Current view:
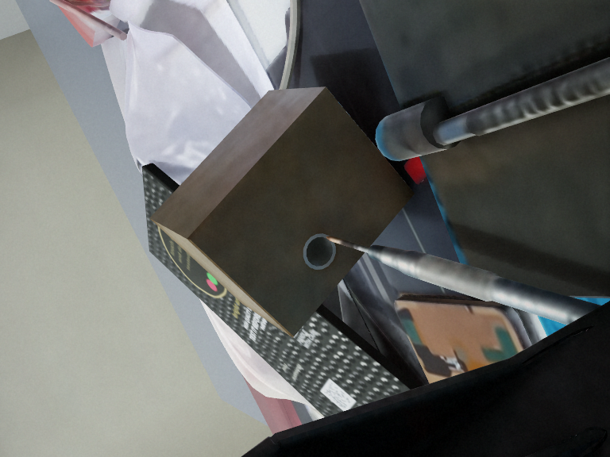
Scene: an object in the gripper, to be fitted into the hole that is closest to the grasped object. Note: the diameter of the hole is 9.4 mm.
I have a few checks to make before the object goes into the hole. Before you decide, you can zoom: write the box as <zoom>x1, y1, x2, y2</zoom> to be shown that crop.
<zoom>290, 200, 390, 300</zoom>
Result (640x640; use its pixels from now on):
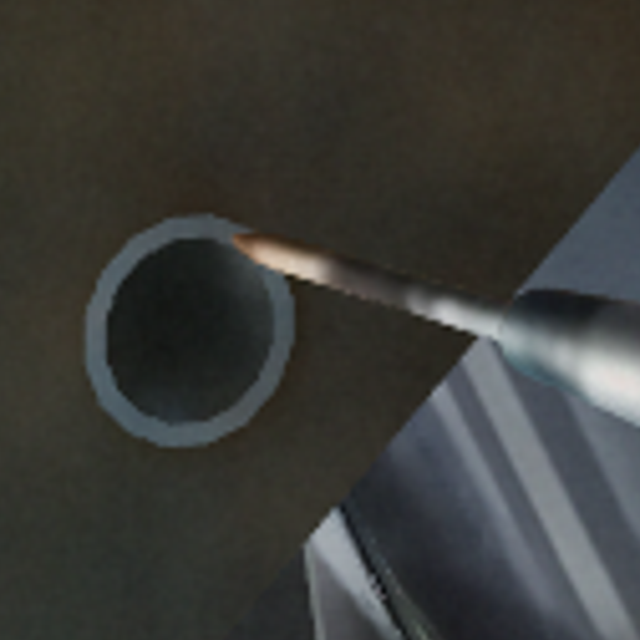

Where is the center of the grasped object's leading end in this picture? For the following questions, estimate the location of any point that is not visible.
[236, 239]

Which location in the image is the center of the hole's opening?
[190, 331]

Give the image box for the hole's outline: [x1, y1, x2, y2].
[105, 237, 273, 425]

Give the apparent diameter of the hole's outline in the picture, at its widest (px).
191 px

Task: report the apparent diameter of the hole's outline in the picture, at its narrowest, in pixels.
165 px

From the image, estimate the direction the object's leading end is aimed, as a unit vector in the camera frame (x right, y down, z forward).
[-0.52, -0.15, 0.84]

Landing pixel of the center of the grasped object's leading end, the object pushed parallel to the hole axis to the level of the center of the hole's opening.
[217, 232]

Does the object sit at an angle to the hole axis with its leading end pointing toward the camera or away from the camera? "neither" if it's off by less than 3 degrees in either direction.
toward

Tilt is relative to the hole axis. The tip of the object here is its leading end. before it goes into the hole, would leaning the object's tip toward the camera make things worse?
yes

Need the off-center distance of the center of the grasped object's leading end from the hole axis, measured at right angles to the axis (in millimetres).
5.1 mm
